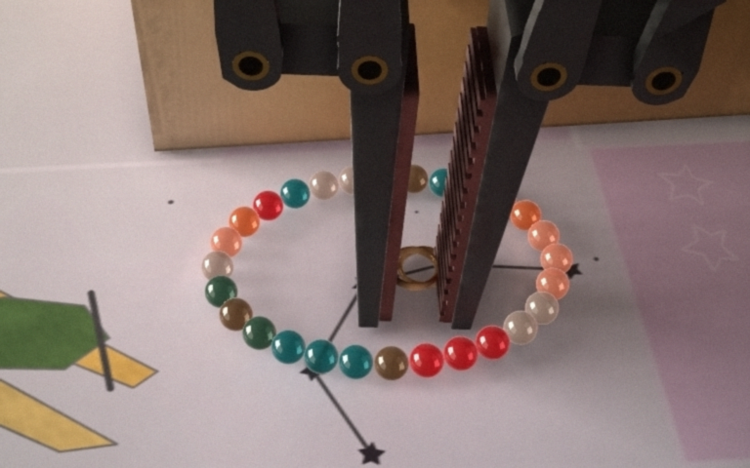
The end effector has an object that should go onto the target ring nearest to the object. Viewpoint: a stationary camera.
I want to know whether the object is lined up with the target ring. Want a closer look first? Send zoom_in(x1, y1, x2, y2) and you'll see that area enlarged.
zoom_in(340, 190, 480, 330)
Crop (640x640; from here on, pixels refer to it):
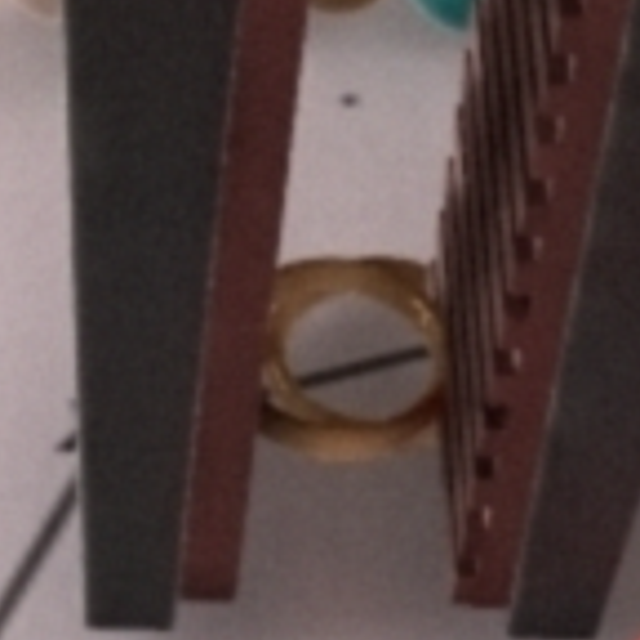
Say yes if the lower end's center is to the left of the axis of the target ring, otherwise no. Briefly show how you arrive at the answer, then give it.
Lower end at [341, 369], target ring at [375, 335]
Gap along the axis ≈ 1.6 mm
Pushed straight on, it lands at [340, 388]
Its miss has a component of 32.5 px to the left
Scale that way ≈ 18.8 px/mm
Offset = 32.5 / 18.8 = 1.7 mm
Answer: yes
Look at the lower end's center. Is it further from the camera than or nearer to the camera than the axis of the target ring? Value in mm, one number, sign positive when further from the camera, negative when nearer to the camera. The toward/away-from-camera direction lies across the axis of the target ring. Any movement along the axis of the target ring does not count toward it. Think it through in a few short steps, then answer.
Lower end at [341, 369], target ring at [375, 335]
Gap along the axis ≈ 1.6 mm
Pushed straight on, it lands at [340, 388]
Its miss has a component of 55.5 px nearer to the camera
Scale that way ≈ 14.6 px/mm
Offset = 55.5 / 14.6 = 3.8 mm
Answer: -3.8
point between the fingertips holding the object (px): [337, 417]
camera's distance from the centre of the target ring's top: 23.4 cm
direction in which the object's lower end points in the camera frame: [-0.06, 0.66, 0.75]
